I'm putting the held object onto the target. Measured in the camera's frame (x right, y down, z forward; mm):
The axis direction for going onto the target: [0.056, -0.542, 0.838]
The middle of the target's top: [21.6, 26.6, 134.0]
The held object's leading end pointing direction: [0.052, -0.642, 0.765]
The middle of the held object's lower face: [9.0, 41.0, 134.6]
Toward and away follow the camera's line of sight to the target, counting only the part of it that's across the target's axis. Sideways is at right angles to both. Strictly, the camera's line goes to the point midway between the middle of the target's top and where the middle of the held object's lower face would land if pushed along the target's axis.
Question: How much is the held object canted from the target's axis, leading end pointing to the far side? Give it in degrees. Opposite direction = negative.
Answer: -7

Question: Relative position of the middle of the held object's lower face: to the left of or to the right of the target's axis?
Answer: left

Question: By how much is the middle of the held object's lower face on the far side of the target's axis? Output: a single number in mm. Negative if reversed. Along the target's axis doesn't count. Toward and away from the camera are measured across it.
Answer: 11.2

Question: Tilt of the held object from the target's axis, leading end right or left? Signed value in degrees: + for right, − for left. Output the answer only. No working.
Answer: 0
